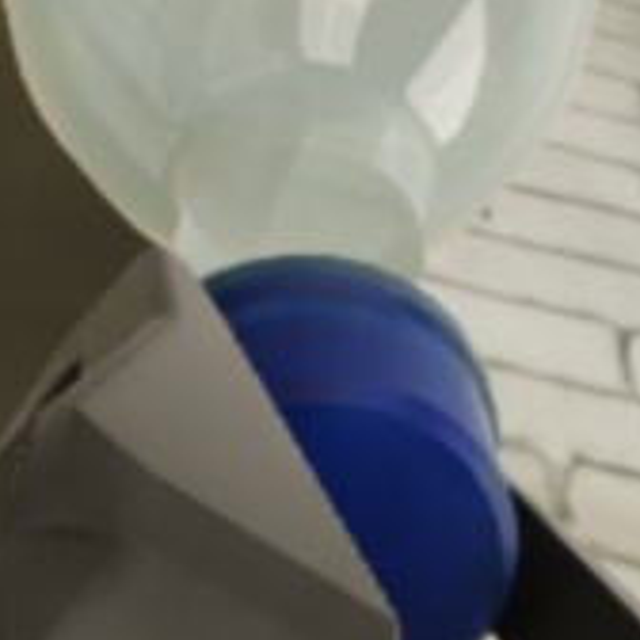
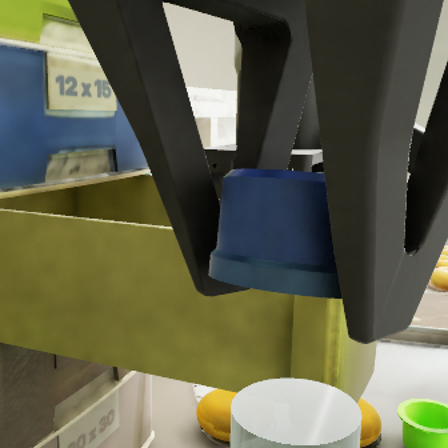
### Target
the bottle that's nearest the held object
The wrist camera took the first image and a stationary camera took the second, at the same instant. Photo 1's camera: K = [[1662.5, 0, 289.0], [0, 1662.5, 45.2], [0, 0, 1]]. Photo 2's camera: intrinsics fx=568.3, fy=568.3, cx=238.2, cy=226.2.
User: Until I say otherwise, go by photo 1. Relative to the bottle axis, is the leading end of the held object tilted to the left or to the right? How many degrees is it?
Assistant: left, 3°
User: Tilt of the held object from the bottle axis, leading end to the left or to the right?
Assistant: left
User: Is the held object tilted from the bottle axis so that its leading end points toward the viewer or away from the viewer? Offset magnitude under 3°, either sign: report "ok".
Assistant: away
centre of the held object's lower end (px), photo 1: (298, 430)
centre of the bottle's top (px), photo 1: (299, 252)
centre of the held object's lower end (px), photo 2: (300, 282)
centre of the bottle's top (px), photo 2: (295, 408)
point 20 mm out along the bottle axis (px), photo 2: (299, 313)
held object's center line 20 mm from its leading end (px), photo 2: (311, 178)
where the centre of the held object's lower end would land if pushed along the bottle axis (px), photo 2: (295, 408)
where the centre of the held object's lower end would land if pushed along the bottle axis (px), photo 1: (299, 253)
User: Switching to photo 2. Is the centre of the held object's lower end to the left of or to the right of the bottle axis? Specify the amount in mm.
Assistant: left, 0.1 mm
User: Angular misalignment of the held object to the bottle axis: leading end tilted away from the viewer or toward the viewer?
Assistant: toward
